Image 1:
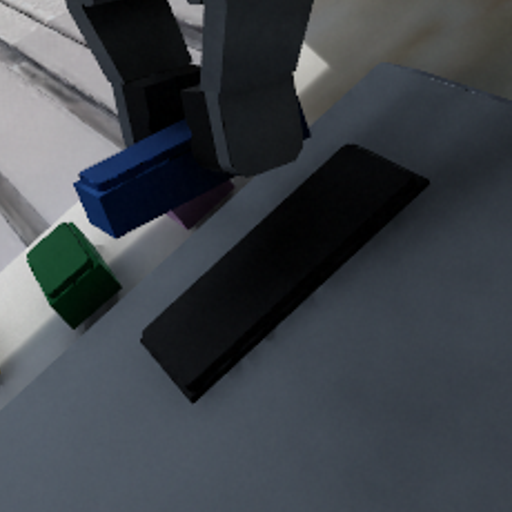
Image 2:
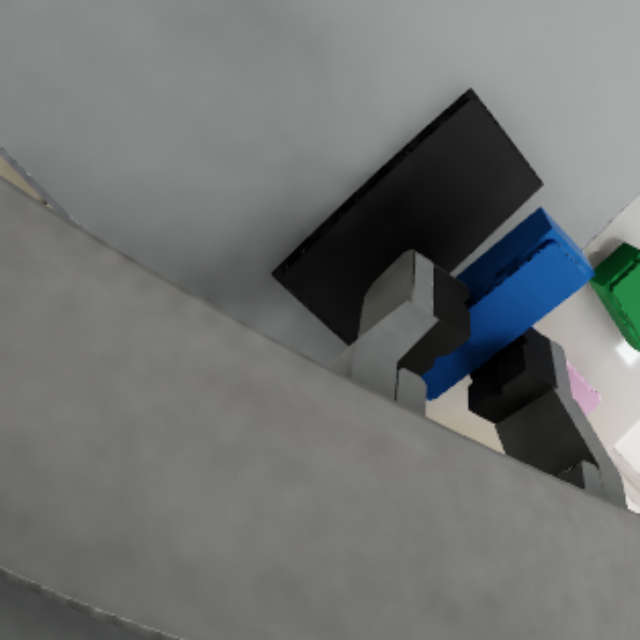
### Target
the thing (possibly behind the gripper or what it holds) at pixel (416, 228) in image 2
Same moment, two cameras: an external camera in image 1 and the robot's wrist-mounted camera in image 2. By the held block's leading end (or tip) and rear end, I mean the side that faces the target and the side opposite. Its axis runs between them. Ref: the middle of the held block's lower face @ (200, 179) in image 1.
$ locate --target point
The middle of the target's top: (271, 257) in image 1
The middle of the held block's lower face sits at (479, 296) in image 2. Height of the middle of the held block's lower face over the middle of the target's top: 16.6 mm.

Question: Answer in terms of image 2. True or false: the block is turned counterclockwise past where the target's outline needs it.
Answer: True
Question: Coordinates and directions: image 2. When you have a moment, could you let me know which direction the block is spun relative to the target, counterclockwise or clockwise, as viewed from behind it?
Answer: Counterclockwise
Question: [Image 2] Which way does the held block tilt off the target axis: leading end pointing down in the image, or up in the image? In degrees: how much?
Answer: Up, 13°
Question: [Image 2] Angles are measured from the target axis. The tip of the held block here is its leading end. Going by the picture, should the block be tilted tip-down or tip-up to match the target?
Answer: tip-down
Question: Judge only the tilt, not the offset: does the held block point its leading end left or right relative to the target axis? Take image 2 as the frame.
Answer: Right
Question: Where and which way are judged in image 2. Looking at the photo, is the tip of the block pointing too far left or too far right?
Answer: It's pointing too far right.
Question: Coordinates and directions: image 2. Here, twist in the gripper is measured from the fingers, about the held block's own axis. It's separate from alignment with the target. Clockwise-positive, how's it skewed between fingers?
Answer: +8°
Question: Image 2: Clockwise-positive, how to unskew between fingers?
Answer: -8°
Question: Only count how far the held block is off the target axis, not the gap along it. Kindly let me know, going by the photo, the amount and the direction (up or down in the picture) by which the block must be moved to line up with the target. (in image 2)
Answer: Up, 12.7 mm
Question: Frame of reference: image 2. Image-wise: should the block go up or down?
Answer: Up
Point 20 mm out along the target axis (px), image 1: (215, 190)
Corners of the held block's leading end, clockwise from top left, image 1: (89, 223), (276, 126), (311, 136), (116, 239)
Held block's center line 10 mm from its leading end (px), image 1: (184, 137)
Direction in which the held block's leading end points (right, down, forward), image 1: [0.34, 0.86, 0.38]
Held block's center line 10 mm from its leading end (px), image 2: (487, 323)
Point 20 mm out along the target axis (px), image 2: (444, 251)
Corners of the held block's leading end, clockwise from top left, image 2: (379, 340), (540, 206), (582, 251), (426, 374)
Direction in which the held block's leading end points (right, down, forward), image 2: [-0.15, -0.55, 0.82]
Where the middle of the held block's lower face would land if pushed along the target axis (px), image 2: (453, 273)
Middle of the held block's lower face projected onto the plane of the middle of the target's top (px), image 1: (244, 232)
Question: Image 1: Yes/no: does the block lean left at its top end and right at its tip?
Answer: no
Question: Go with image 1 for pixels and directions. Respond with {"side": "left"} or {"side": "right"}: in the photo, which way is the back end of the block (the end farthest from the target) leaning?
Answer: {"side": "right"}
